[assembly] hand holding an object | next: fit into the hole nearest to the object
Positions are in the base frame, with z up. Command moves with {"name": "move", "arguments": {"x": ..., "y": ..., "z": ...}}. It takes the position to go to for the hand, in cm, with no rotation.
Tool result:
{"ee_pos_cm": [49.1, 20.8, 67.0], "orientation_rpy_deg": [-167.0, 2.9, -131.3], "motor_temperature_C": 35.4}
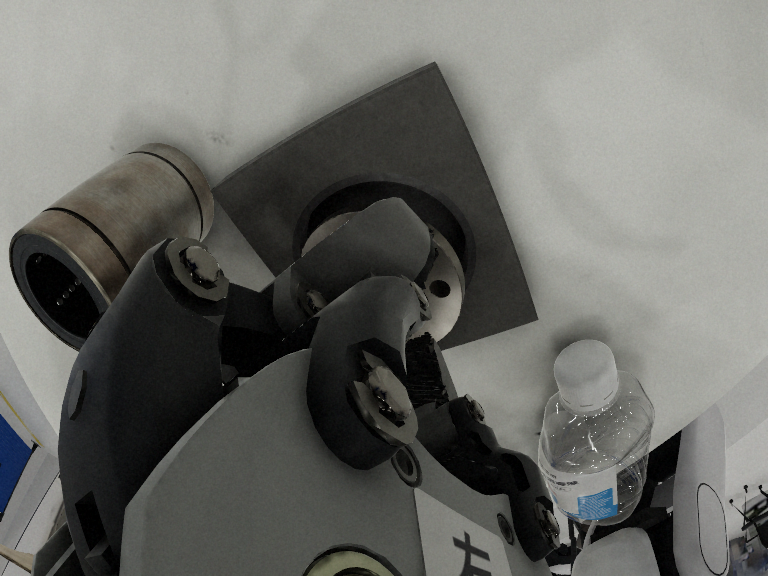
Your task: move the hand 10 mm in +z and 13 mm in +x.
{"name": "move", "arguments": {"x": 50.4, "y": 20.8, "z": 68.0}}

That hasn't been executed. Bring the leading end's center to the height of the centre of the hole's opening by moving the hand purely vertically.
{"name": "move", "arguments": {"x": 49.1, "y": 20.8, "z": 65.9}}
